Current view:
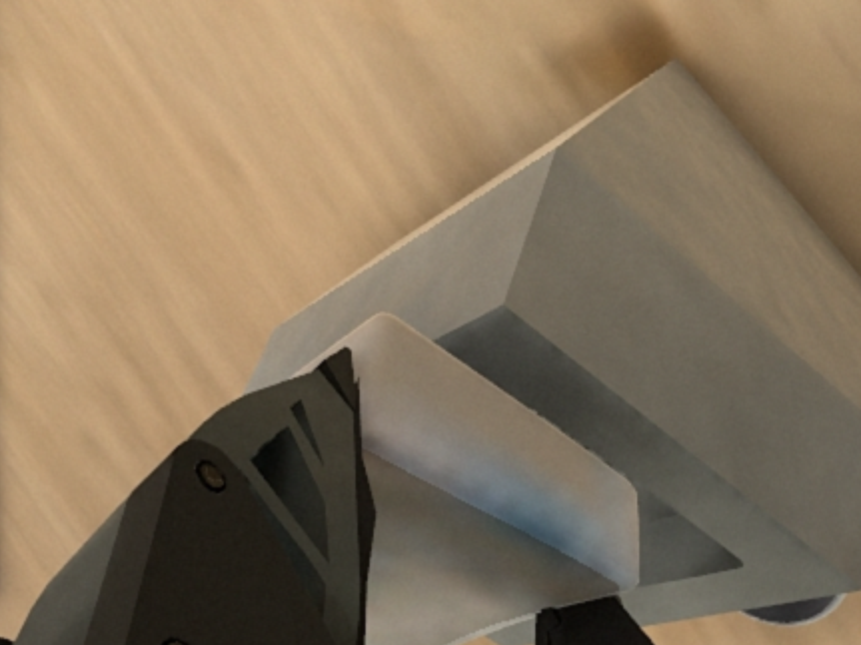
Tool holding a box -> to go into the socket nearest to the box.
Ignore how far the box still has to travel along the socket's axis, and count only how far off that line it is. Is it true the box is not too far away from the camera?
Yes
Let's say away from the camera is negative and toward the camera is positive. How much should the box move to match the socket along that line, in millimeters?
-29 mm
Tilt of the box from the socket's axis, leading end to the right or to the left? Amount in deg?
7 degrees left
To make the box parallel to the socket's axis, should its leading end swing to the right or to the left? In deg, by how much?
7 degrees right
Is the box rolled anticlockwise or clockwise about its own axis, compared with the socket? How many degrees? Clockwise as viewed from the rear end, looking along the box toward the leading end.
0 degrees
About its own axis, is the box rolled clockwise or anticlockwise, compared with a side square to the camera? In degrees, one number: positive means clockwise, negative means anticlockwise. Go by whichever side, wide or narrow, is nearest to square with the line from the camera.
32
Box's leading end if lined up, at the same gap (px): (490, 596)
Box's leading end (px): (385, 479)
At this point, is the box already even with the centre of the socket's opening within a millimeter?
No
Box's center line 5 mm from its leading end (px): (379, 503)
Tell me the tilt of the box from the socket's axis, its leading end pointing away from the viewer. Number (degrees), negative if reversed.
10
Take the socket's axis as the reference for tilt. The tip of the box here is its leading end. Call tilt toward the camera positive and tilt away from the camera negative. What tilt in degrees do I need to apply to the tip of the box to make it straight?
+10°
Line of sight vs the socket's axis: 62 degrees
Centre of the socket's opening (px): (512, 523)
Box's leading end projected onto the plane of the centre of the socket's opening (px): (413, 404)
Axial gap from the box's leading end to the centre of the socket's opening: 15 mm
